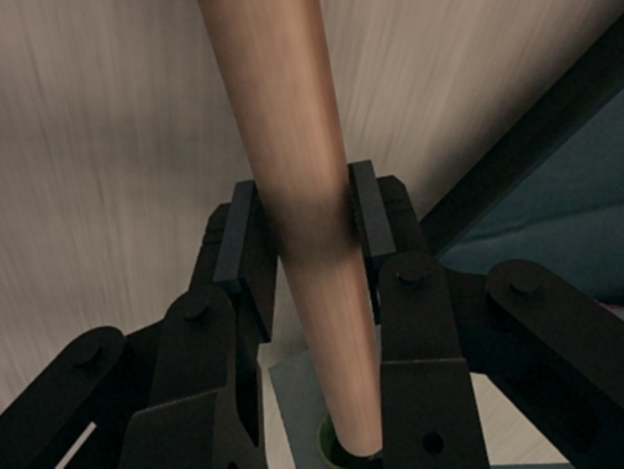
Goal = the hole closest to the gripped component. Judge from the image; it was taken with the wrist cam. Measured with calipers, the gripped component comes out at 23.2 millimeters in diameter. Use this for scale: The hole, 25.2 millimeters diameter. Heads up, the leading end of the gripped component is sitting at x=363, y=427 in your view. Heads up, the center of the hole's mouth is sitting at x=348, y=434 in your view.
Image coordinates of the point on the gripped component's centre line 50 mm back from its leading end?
x=347, y=361

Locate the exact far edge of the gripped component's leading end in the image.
x=353, y=402

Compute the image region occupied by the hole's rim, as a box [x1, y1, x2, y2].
[319, 403, 377, 468]

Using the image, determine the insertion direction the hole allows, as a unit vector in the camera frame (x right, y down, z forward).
[0.16, 0.77, 0.62]

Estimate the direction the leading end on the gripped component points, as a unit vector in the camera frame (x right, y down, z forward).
[0.14, 0.81, 0.57]

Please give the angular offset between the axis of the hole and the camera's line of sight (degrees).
21.7°

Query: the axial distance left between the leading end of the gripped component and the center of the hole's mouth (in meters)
0.0037 m

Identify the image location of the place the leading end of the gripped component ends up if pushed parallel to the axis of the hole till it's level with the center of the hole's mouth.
x=364, y=430

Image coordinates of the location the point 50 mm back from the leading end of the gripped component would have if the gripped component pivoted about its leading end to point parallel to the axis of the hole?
x=344, y=370

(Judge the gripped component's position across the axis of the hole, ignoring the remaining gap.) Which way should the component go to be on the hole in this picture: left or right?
left

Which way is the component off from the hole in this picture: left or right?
right

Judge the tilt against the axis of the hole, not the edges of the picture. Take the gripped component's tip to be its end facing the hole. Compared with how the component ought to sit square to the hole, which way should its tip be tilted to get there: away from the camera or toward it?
Away from the camera

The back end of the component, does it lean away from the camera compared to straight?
Yes

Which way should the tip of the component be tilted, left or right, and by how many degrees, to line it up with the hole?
Right, 2.4 degrees

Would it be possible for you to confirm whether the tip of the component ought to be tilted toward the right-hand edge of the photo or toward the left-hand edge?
It ought to be tilted toward the right-hand edge.
